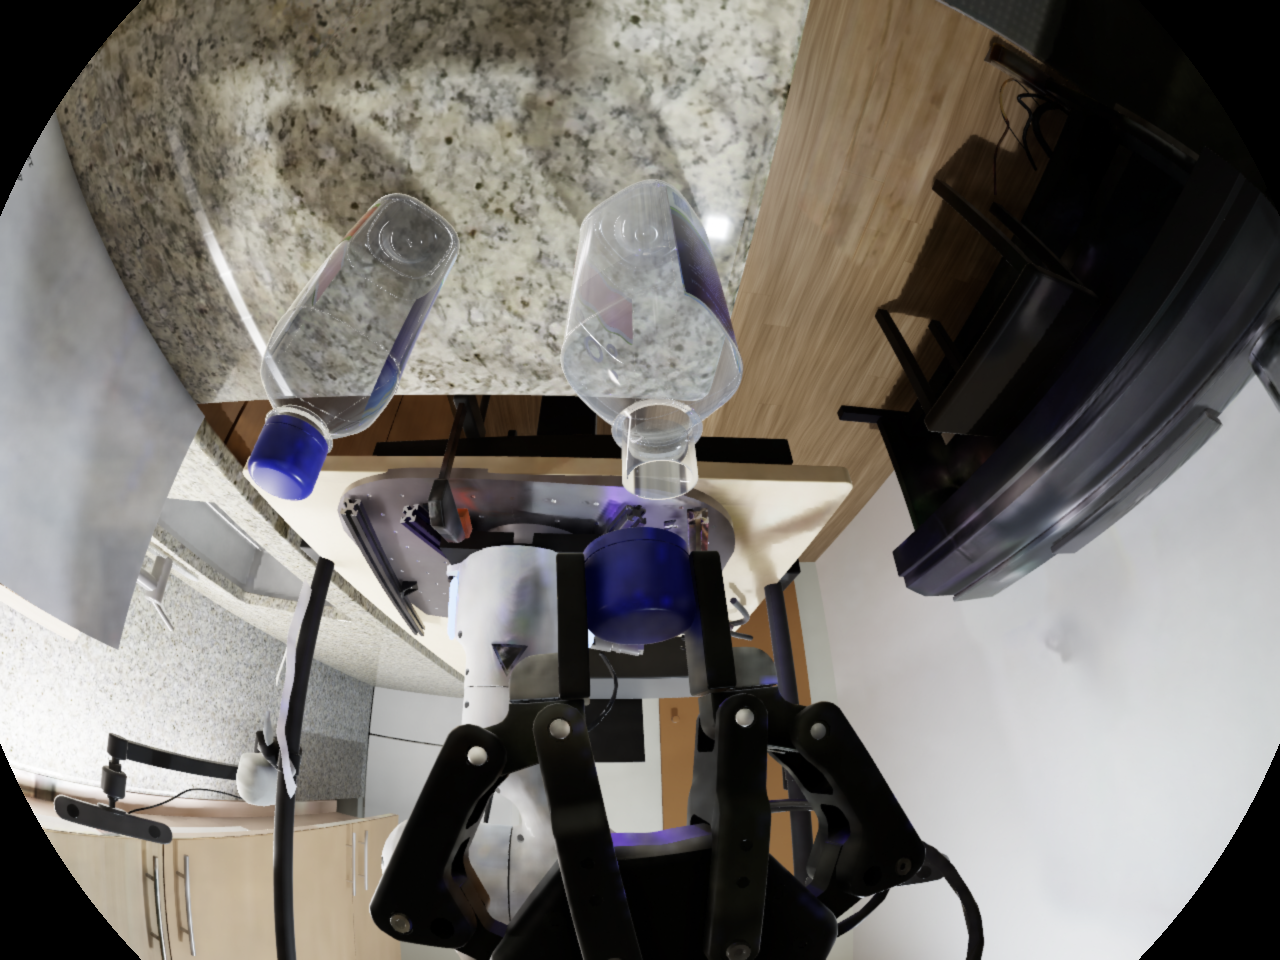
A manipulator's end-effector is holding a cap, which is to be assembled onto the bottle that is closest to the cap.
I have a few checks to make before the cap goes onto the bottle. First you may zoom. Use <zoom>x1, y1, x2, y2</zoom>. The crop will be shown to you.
<zoom>420, 390, 780, 750</zoom>
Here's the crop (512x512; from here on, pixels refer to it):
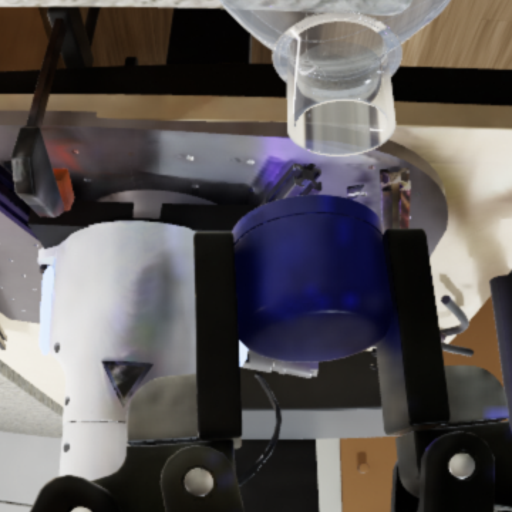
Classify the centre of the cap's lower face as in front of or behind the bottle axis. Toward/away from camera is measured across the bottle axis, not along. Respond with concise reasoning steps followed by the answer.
Leading end at (306, 237), bottle at (341, 127)
Gap along the axis ≈ 30.5 mm
Pushed straight on, it lands at (304, 111)
Its miss has a component of 17.5 px toward the viewer
Scale that way ≈ 2.47 px/mm
Offset = 17.5 / 2.47 = 7.1 mm
Answer: In front
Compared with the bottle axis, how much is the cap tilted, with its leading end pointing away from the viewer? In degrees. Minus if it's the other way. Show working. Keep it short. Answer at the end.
Leading end at (306, 237)
20 mm back along its center line: (315, 328)
If it were straight, that would be at (308, 333)
The difference has a component of 3.4 px toward the viewer
At about 1.49 px/mm, that's 3.4 / 1.49 = 2.3 mm
Its tail end leans asin(2.3 / 20) = 7° that way, so its leading end points away from the viewer
Answer: 7
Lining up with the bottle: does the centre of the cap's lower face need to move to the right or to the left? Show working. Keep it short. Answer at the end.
Leading end at (306, 237), bottle at (341, 127)
Gap along the axis ≈ 30.5 mm
Pushed straight on, it lands at (304, 111)
Its miss has a component of 36.4 px to the left
Scale that way ≈ 4.4 px/mm
Offset = 36.4 / 4.4 = 8.3 mm
Answer: Right
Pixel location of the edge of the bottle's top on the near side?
(341, 95)
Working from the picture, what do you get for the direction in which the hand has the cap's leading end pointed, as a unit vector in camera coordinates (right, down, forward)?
[-0.08, -0.76, 0.64]
